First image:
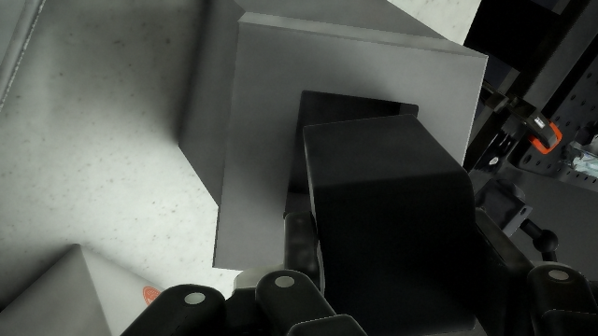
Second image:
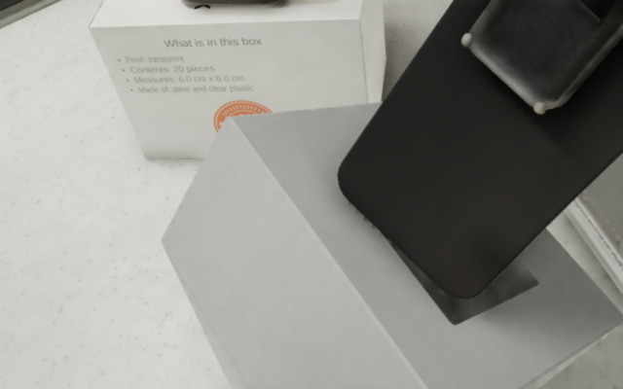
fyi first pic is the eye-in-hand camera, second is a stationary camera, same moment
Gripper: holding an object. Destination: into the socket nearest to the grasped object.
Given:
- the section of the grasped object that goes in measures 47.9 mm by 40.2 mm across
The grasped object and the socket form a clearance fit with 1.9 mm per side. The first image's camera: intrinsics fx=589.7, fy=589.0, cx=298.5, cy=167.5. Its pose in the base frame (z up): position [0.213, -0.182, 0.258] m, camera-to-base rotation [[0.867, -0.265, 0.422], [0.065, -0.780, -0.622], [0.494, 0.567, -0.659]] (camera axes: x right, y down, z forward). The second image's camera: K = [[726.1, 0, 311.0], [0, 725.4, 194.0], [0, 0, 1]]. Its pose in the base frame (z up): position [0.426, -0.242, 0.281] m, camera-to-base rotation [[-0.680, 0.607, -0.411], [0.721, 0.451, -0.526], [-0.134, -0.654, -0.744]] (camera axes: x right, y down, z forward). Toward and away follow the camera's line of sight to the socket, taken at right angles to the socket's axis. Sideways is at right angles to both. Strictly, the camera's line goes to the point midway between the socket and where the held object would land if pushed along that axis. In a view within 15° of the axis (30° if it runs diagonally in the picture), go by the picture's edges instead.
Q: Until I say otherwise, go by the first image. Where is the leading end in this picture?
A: (360, 176)
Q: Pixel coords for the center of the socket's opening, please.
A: (349, 163)
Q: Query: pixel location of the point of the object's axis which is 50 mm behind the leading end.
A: (382, 231)
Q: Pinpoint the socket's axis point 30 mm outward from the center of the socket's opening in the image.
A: (359, 191)
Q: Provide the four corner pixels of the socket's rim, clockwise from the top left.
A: (301, 89), (419, 104), (393, 231), (283, 218)
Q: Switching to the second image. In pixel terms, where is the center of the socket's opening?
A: (440, 230)
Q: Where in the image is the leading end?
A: (426, 217)
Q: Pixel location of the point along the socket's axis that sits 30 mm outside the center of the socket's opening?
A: (506, 156)
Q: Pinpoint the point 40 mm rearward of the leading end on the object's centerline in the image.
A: (516, 112)
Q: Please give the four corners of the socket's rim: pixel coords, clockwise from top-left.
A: (334, 173), (430, 154), (540, 284), (453, 326)
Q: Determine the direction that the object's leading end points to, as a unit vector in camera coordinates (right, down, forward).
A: [-0.45, 0.66, 0.60]
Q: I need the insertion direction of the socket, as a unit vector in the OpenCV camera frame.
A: [-0.45, 0.66, 0.60]
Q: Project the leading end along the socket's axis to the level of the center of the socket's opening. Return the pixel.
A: (422, 222)
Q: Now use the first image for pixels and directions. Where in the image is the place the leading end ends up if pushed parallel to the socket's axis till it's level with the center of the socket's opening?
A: (360, 174)
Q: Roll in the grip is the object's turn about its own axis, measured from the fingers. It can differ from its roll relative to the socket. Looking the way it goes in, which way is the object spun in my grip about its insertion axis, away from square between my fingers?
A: Counterclockwise
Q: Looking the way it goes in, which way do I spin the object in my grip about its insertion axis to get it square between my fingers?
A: Clockwise
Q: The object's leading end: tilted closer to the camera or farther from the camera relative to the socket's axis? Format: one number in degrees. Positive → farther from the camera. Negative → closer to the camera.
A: 0
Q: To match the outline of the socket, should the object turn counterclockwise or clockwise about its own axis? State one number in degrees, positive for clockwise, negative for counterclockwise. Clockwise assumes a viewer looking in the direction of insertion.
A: 14
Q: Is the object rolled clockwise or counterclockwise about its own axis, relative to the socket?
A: Counterclockwise
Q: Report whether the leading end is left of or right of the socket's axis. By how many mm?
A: Right, 2.3 mm
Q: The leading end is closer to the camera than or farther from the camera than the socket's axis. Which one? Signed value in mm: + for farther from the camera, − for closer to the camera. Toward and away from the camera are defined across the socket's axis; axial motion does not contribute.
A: 5.6
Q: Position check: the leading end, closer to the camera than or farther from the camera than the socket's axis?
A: Farther
